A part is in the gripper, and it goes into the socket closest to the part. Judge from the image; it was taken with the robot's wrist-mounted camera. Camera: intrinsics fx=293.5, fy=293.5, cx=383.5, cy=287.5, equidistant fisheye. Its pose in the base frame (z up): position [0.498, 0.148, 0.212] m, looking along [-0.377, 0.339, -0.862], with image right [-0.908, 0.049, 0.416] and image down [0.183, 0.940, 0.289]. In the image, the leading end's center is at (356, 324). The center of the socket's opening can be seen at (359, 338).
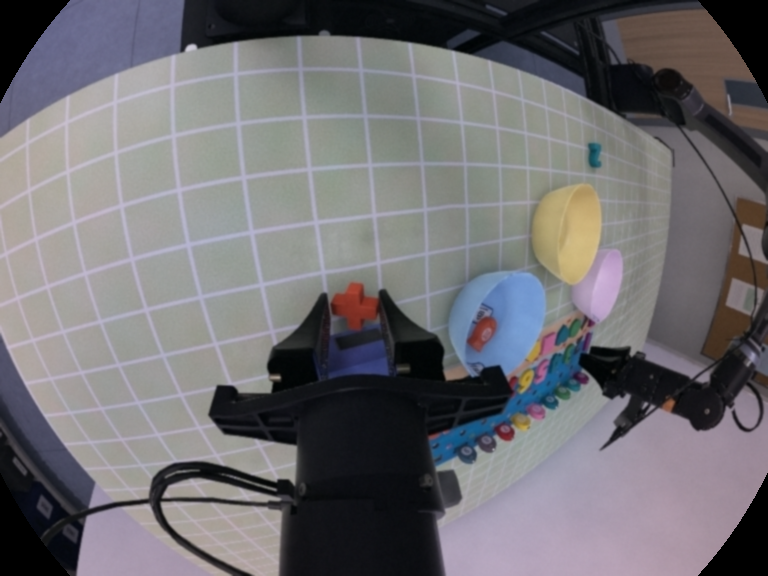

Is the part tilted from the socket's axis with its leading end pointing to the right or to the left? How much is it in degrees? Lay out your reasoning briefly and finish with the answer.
Leading end at (356, 324)
30 mm back along its center line: (354, 291)
If it were straight, that would be at (357, 290)
The difference has a component of 2.9 px to the left
At about 1.51 px/mm, that's 2.9 / 1.51 = 1.9 mm
Its back end leans asin(1.9 / 30) = 4° that way, so its leading end points to the right
So: 4° right
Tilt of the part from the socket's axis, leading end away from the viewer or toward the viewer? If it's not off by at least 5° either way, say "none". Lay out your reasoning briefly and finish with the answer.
Leading end at (356, 324)
30 mm back along its center line: (354, 291)
If it were straight, that would be at (357, 290)
The difference has a component of 0.5 px toward the viewer
At about 0.87 px/mm, that's 0.5 / 0.87 = 0.6 mm
Its back end leans asin(0.6 / 30) = 1° that way, so its leading end points away from the viewer
So: none
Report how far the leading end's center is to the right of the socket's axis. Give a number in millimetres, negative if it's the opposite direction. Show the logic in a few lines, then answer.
Leading end at (356, 324), socket at (359, 338)
Gap along the axis ≈ 7.4 mm
Pushed straight in, it lands at (356, 332)
Its miss has a component of 2.8 px to the left
Scale that way ≈ 1.37 px/mm
Offset = 2.8 / 1.37 = 2.0 mm
So: -2.0
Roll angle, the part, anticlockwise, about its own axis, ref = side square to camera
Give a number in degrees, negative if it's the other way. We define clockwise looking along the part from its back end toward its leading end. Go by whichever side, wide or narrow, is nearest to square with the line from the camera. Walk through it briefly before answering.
Across its leading end, its midline runs from (350, 323) to (363, 325)
Square to the camera, that would run from (350, 325) to (363, 324)
So it's rolled about 18° clockwise
So: -18
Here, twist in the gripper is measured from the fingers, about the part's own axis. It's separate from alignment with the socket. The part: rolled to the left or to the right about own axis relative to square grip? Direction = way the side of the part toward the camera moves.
Left
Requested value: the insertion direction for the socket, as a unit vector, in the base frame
[0.00, 0.96, -0.27]
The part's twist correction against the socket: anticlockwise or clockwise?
The twist correction is anticlockwise.
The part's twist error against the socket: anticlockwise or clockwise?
The twist error is clockwise.
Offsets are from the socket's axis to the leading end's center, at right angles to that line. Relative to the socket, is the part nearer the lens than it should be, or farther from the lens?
Farther
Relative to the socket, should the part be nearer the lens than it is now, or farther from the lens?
Nearer
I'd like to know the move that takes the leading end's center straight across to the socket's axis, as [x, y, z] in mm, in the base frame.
[0.5, 1.9, 6.7]
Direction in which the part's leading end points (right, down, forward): [0.00, 0.82, 0.58]
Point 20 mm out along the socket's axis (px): (359, 317)
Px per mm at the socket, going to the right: 1.4
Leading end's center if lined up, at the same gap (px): (359, 331)
